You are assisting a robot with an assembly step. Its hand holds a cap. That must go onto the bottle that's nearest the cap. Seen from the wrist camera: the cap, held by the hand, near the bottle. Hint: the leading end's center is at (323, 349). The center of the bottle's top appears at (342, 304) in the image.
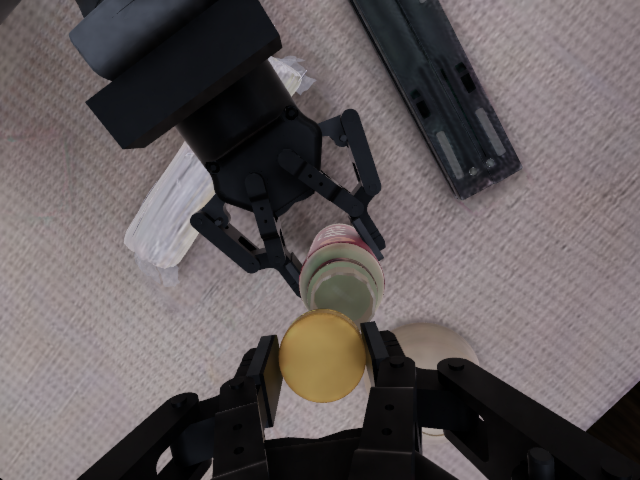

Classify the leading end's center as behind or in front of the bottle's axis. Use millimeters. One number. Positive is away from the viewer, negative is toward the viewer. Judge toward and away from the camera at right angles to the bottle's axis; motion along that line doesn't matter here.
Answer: +19.3
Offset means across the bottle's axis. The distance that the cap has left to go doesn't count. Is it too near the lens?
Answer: No
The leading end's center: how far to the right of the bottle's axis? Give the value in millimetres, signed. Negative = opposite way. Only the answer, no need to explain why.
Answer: -9.6
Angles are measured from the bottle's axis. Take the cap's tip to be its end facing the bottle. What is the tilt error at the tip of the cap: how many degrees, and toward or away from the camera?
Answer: 14° away from the camera
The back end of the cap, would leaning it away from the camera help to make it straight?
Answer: Yes
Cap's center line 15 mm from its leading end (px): (322, 356)
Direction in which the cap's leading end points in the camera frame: [0.04, 0.10, 0.99]
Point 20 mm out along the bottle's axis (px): (343, 318)
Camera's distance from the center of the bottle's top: 18.7 cm
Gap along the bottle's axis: 11.3 mm
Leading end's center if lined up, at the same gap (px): (343, 312)
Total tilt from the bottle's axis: 14°
